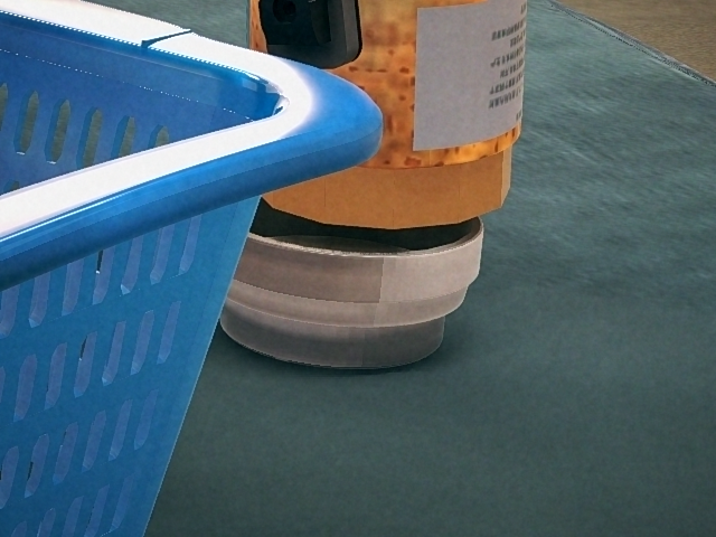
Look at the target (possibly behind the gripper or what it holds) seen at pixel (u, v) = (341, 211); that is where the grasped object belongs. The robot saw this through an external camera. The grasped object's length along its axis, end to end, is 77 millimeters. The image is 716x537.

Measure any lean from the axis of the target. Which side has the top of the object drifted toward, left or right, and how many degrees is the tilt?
Left, 4°

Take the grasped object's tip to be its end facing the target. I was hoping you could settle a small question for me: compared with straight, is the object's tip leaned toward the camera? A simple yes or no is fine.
No

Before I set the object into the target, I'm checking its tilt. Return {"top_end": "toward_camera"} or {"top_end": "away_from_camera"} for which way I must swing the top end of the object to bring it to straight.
{"top_end": "away_from_camera"}

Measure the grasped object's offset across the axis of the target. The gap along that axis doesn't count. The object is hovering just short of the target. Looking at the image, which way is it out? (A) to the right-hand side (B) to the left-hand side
A

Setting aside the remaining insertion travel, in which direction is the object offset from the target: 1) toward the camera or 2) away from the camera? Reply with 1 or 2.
2
